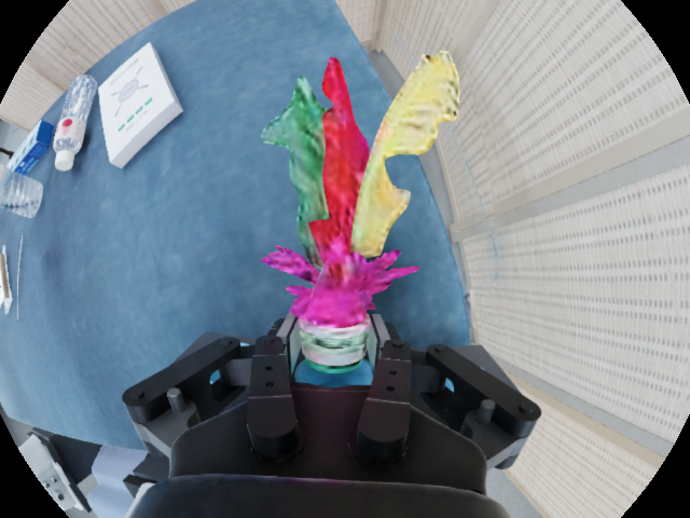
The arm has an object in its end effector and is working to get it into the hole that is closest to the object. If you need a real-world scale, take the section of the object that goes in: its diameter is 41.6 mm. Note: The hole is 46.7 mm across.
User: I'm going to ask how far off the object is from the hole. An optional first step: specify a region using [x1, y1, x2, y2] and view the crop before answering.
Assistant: [90, 70, 480, 460]
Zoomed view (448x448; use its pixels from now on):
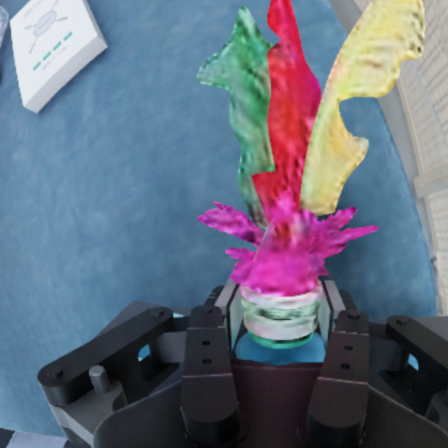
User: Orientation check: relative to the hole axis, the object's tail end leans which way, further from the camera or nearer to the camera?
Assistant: further
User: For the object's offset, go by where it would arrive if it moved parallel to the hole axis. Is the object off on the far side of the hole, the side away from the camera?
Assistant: Yes
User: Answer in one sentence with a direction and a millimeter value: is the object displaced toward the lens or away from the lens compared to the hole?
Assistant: It is displaced 3.5 mm away from the lens.
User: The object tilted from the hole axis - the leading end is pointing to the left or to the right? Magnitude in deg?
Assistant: 0 degrees
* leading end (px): (280, 331)
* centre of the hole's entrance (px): (283, 348)
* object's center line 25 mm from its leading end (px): (281, 288)
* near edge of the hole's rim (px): (283, 377)
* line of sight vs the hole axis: 53 degrees
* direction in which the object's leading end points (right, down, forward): [-0.04, 0.99, 0.14]
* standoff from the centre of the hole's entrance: 9.0 mm
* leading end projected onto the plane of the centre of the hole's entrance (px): (280, 345)
